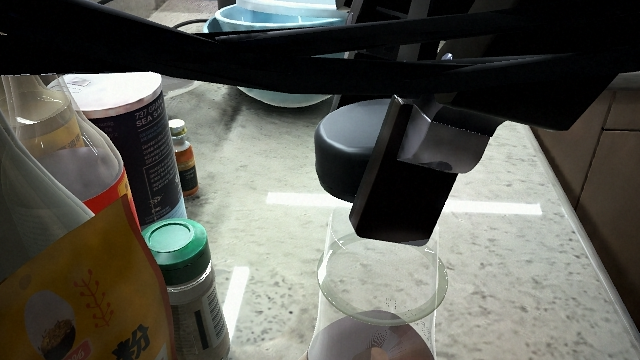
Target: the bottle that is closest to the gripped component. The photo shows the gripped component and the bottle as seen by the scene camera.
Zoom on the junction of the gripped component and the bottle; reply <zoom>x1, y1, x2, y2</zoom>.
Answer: <zoom>300, 90, 530, 320</zoom>
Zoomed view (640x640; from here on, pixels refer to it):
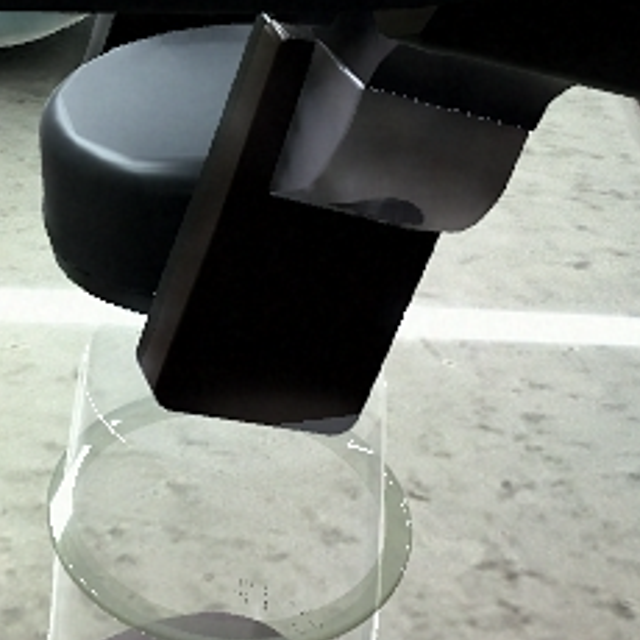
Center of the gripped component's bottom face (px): (229,224)
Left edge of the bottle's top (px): (78,356)
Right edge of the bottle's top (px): (389,382)
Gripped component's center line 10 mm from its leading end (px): (224,142)
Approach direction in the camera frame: [0.01, 0.83, 0.56]
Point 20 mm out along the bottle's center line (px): (245,201)
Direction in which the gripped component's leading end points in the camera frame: [0.12, 0.86, 0.50]
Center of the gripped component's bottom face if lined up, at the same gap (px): (235,327)
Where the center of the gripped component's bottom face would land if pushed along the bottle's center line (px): (227,263)
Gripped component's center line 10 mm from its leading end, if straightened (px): (235,145)
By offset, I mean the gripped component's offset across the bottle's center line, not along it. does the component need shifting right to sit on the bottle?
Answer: yes
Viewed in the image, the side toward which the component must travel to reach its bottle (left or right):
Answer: Right
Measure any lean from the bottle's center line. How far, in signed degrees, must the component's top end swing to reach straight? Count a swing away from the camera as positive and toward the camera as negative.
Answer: -3.3°
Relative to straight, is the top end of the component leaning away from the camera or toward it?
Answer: It leans 3.3 degrees away from the camera.
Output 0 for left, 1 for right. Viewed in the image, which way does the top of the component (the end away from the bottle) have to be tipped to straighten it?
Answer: 1
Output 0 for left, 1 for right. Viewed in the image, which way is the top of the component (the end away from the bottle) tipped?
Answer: 0
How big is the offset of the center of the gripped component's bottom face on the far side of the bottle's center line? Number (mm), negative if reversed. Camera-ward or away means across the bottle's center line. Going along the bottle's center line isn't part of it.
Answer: +18.5
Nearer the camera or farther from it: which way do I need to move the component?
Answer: Nearer the camera.
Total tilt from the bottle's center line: 7.8°
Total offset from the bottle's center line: 18.5 mm
